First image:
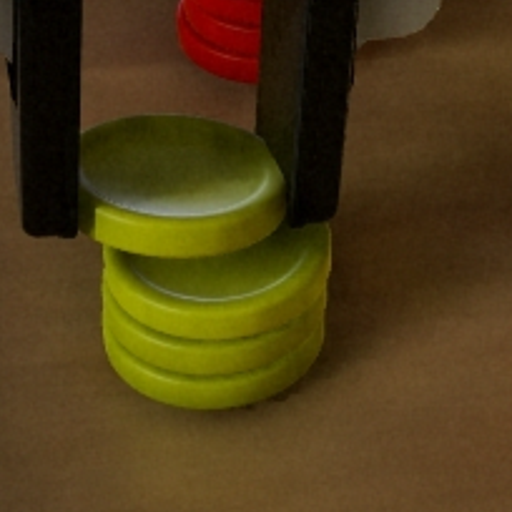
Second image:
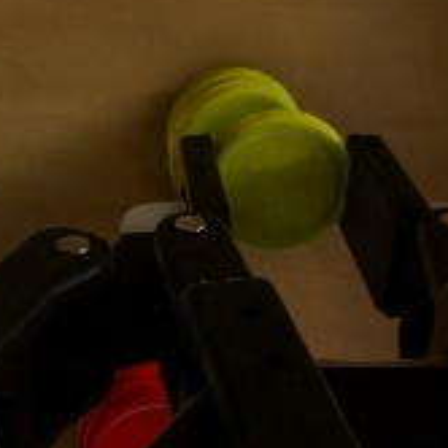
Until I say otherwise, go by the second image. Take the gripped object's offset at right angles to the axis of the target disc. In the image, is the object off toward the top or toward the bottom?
Bottom

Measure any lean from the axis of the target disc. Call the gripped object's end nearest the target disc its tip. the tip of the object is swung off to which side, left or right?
right

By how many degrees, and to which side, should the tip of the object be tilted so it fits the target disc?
8° to the left

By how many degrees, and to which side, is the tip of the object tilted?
8° to the right

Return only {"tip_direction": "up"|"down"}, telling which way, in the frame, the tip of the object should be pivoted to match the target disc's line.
{"tip_direction": "down"}

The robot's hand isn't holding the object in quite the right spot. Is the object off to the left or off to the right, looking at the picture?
It's off to the right.

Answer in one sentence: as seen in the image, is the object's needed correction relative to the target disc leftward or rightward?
Its needed correction is leftward.

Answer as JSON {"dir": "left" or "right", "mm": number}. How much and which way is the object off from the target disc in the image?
{"dir": "right", "mm": 5.5}
